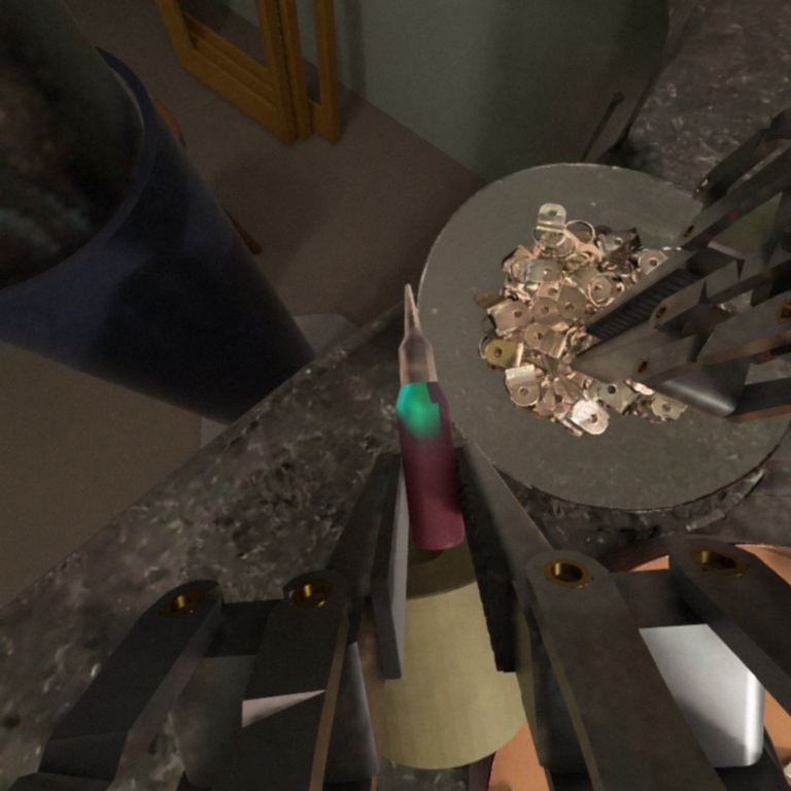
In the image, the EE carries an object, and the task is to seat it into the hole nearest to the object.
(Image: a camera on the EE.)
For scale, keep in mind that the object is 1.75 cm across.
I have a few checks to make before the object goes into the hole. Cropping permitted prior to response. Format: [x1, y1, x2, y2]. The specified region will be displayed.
[290, 270, 640, 620]
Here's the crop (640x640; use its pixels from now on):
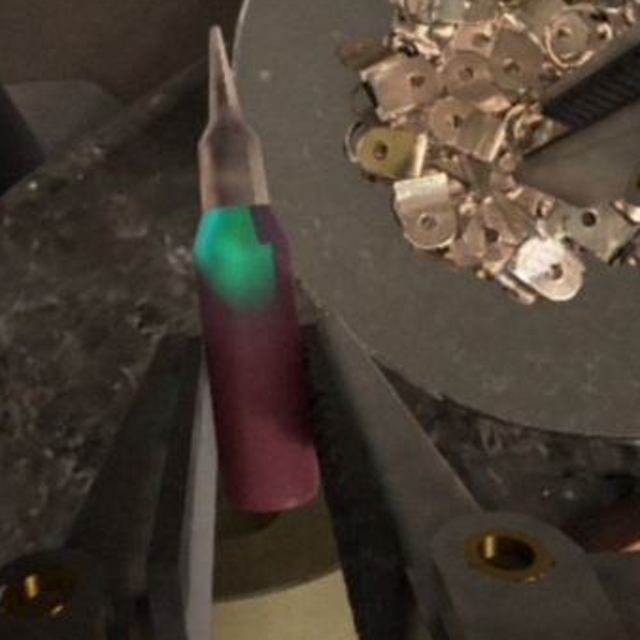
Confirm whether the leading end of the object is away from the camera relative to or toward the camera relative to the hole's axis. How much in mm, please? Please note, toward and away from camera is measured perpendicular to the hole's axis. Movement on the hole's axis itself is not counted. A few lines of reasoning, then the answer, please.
Leading end at (270, 494), hole at (233, 518)
Gap along the axis ≈ 11.9 mm
Pushed straight in, it lands at (282, 561)
Its miss has a component of 49.7 px toward the camera
Scale that way ≈ 2.14 px/mm
Offset = 49.7 / 2.14 = 23.2 mm
Answer: Toward, 23.2 mm
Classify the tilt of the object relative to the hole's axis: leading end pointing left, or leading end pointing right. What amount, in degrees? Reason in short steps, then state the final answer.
Leading end at (270, 494)
50 mm back along its center line: (237, 214)
If it were straight, that would be at (221, 216)
The difference has a component of 15.4 px right
At about 5.59 px/mm, that's 15.4 / 5.59 = 2.8 mm
Its rear end leans asin(2.8 / 50) = 3° that way, so its leading end points left
Answer: Left, 3°
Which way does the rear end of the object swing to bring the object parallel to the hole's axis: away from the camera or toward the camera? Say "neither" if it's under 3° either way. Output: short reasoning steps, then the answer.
If it were straight, the object would be seen about 71° from end-on
It's seen about 71° from end-on
Its rear end leans 71 - 71 = 0°
Answer: neither
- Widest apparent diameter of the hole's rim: 94 px
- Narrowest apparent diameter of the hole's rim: 36 px
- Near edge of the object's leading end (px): (275, 512)
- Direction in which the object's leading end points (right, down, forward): [0.12, 0.99, -0.04]
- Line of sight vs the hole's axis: 69°
